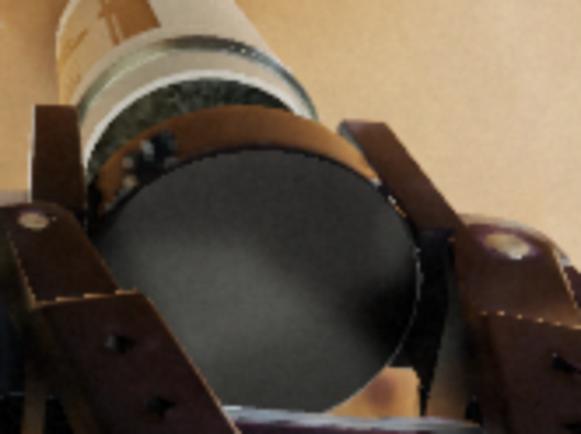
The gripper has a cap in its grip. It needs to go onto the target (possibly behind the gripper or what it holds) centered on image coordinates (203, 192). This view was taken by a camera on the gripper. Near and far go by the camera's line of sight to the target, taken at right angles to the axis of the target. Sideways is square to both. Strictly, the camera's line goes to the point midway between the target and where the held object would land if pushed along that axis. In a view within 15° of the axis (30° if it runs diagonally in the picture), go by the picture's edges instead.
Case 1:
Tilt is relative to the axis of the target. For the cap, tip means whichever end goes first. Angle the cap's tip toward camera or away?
away

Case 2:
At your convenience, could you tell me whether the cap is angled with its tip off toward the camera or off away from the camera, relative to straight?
Toward

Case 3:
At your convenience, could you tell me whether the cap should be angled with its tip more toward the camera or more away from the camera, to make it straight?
Away
